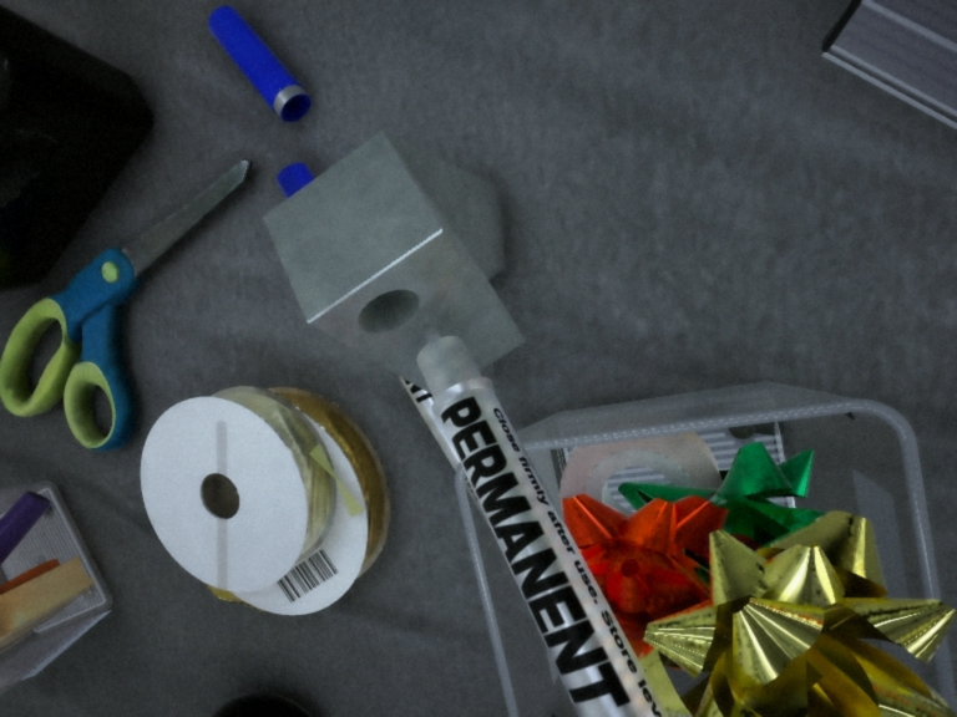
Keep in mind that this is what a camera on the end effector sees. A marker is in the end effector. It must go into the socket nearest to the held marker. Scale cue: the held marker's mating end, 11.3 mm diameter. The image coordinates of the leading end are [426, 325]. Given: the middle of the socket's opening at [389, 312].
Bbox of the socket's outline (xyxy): [358, 289, 419, 332]
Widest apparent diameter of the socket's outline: 66 px
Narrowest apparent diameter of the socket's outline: 36 px
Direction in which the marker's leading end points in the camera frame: [-0.41, -0.76, 0.49]
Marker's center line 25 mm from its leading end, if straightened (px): [475, 415]
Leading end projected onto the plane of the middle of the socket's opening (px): [423, 319]
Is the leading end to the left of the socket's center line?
No
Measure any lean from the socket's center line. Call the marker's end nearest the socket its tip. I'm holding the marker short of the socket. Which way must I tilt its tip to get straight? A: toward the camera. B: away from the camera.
A
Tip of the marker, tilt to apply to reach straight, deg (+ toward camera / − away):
5°
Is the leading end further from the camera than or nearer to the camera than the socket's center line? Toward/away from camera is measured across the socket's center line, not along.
Further
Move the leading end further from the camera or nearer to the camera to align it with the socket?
Nearer
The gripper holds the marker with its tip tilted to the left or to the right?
The tip is tilted to the right.
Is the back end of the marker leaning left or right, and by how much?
Left, 2°
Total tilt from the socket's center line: 5°
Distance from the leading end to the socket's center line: 11 mm
